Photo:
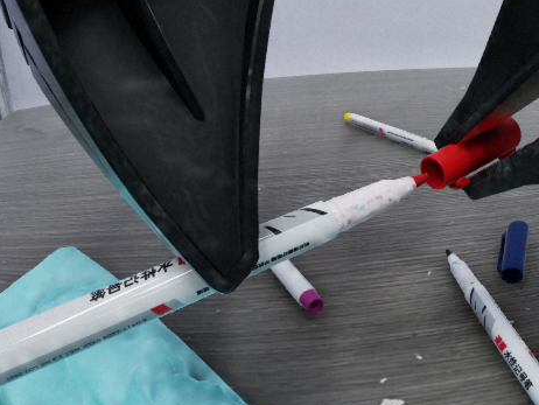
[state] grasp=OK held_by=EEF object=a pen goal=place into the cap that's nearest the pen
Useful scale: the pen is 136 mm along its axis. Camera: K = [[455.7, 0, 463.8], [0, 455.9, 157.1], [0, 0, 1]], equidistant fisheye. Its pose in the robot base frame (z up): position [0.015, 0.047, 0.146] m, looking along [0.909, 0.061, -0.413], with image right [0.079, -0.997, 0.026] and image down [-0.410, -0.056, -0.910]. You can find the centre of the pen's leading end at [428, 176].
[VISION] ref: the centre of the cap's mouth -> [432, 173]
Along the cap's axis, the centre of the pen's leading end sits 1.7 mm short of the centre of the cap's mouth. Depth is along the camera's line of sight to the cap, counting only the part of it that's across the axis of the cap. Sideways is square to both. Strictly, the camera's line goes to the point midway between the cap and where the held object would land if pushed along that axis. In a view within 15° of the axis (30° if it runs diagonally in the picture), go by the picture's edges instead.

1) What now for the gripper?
Tilt the pen's tail end 4° toward the bottom of the picture, pivoting on its leading end. Then slide it straight in.
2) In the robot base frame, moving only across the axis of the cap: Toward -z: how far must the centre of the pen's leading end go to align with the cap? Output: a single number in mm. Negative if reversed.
-0.3
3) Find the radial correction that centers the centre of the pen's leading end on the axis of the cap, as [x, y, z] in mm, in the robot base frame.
[-0.1, -0.1, 0.3]
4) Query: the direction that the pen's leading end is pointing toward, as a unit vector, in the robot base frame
[0.80, -0.60, -0.02]
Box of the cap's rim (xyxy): [421, 159, 443, 187]
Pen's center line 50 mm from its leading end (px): [279, 239]
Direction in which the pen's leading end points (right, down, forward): [0.66, -0.28, 0.70]
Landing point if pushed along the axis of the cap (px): [432, 174]
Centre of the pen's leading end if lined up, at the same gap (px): [428, 175]
